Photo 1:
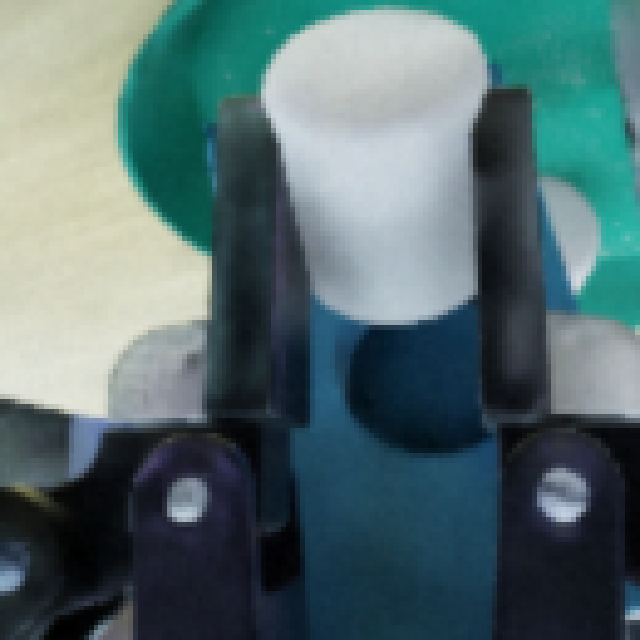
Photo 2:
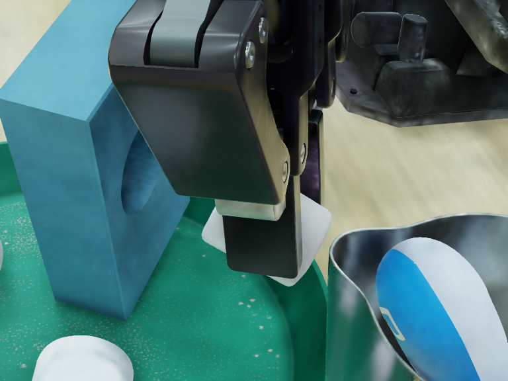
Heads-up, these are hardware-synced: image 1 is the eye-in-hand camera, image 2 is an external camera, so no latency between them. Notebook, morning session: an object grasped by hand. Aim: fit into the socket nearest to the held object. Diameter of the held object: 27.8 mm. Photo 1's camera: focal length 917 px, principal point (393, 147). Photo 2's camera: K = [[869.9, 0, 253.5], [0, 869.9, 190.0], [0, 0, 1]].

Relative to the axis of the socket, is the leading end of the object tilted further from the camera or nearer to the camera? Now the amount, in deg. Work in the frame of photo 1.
Nearer, 22°
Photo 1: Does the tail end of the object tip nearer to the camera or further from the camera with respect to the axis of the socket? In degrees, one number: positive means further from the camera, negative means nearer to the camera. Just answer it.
+22
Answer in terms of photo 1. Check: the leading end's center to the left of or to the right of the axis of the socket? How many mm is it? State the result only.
Left, 3.0 mm
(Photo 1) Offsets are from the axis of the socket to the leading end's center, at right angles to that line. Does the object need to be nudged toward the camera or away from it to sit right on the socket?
Toward it
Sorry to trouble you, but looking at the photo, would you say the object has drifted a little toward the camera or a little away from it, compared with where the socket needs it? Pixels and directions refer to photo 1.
away
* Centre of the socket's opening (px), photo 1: (432, 352)
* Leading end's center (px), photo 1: (399, 252)
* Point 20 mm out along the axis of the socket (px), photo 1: (428, 312)
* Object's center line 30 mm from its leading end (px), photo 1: (375, 78)
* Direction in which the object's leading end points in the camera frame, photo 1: [0.10, 0.76, 0.64]
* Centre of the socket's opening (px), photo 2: (143, 165)
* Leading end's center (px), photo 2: (221, 198)
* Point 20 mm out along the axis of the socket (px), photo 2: (205, 182)
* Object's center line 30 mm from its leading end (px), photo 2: (305, 246)
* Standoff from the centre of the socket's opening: 24.2 mm
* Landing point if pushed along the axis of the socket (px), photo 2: (148, 178)
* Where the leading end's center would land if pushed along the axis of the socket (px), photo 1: (408, 307)
